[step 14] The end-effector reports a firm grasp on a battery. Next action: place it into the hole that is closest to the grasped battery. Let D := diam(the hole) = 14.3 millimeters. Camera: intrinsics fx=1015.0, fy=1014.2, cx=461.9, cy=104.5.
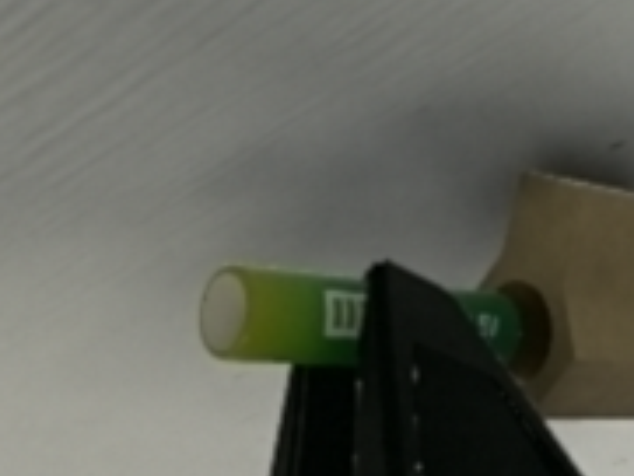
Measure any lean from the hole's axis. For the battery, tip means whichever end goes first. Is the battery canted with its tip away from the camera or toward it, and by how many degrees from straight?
Tip away from the camera, 5.4°

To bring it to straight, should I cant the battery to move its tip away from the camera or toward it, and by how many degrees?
Tip toward the camera, 5.4°

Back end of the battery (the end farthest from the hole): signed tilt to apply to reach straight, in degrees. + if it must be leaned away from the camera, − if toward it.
5.4°
